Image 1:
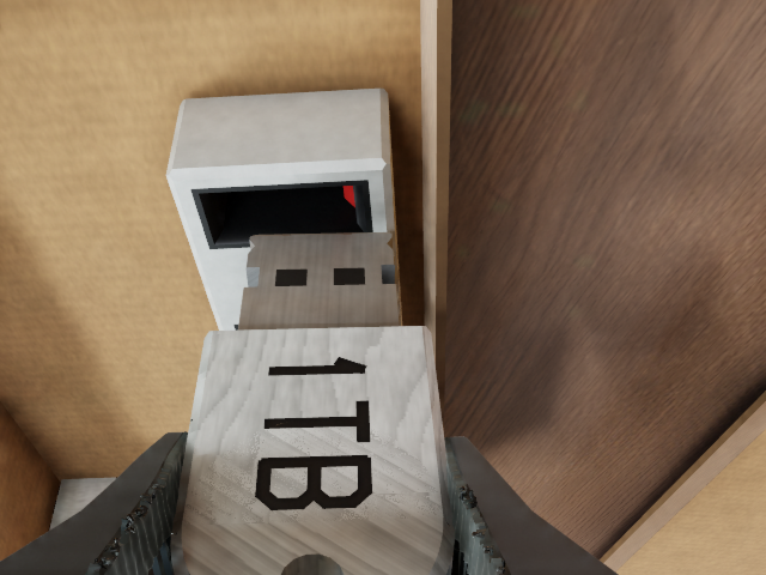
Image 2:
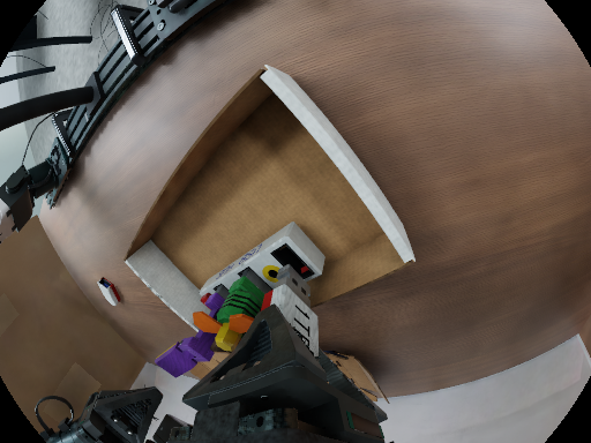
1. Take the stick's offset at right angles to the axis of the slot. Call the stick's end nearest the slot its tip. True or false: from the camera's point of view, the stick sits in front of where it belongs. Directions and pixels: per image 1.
False

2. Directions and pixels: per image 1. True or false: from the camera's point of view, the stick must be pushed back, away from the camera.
False

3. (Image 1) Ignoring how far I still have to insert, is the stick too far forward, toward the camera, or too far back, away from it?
It's too far back.

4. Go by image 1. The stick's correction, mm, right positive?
-9.6 mm

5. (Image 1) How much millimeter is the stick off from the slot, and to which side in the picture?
9.6 mm to the right

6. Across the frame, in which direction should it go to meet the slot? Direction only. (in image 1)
left

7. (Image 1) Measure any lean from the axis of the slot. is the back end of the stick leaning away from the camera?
no

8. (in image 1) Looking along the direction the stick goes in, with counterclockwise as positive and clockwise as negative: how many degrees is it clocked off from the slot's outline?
-3.8°

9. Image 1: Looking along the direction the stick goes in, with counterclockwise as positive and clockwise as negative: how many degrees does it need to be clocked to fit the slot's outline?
3.8°
